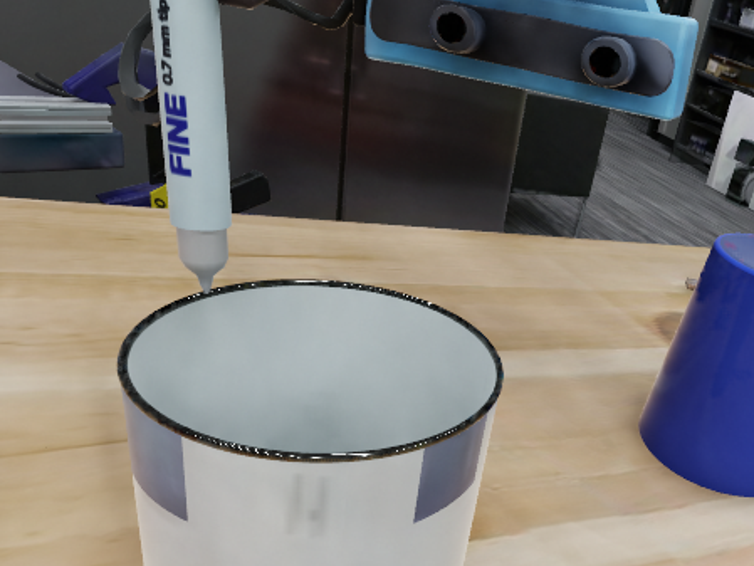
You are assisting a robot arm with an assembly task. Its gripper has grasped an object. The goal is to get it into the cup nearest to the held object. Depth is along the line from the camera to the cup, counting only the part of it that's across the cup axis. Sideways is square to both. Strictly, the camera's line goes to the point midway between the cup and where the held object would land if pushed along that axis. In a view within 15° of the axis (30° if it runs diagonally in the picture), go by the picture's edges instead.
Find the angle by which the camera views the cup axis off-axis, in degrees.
60
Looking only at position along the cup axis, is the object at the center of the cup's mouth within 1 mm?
No
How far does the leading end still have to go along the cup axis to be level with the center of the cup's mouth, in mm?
7 mm
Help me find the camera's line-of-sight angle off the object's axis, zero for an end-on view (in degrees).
69
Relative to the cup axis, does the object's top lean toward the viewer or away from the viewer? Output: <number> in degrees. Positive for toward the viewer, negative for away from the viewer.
-5
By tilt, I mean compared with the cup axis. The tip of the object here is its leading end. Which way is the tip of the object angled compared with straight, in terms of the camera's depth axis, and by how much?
Toward the camera, 5°
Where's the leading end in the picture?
[206, 293]
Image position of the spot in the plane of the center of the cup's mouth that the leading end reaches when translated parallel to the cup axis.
[207, 321]
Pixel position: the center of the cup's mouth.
[330, 353]
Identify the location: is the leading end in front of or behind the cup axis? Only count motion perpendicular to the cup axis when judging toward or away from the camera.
Behind
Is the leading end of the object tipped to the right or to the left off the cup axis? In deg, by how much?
3° right
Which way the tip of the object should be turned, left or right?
It should be turned to the left.
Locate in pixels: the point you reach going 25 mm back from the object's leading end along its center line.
[197, 171]
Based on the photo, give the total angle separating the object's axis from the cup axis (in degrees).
6
